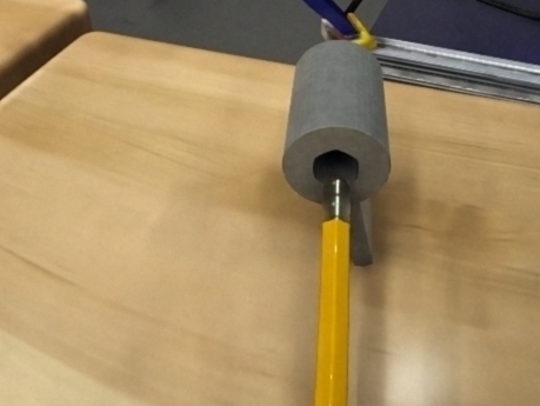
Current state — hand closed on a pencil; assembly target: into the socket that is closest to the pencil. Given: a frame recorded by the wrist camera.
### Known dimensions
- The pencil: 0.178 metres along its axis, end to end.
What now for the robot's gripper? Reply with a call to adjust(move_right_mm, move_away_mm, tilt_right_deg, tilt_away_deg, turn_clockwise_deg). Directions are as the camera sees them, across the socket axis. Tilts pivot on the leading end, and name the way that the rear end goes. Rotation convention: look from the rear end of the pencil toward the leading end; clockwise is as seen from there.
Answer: adjust(-0.2, -3.3, -1, -8, 0)
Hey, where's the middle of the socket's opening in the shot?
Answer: (336, 168)
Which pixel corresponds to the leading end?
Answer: (336, 182)
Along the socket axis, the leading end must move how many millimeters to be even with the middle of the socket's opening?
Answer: 2.1 mm
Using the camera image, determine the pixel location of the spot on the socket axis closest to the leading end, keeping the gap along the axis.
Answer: (336, 174)
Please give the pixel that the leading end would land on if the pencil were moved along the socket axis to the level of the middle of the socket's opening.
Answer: (336, 177)
